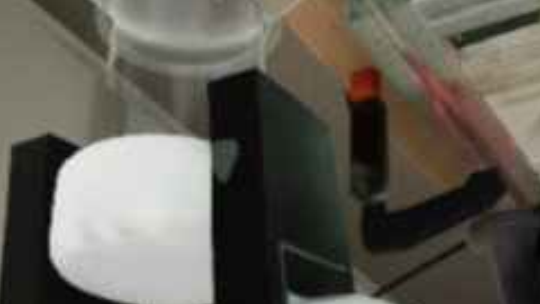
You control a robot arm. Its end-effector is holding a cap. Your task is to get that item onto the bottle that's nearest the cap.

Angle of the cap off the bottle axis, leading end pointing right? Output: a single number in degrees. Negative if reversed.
1

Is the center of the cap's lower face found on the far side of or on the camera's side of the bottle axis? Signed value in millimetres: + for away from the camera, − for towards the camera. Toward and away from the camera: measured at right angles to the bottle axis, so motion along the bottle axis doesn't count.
2

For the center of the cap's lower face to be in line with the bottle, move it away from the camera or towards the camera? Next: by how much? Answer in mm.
2 mm towards
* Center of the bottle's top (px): [186, 83]
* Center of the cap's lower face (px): [165, 187]
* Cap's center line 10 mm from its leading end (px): [160, 260]
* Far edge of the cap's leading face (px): [164, 231]
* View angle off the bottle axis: 58 deg
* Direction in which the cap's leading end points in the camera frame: [0.05, -0.77, 0.63]
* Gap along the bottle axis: 15 mm
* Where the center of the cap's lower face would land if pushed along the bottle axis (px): [171, 89]
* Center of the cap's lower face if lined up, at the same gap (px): [181, 181]
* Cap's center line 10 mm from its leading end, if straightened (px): [161, 261]
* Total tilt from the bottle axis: 1 deg
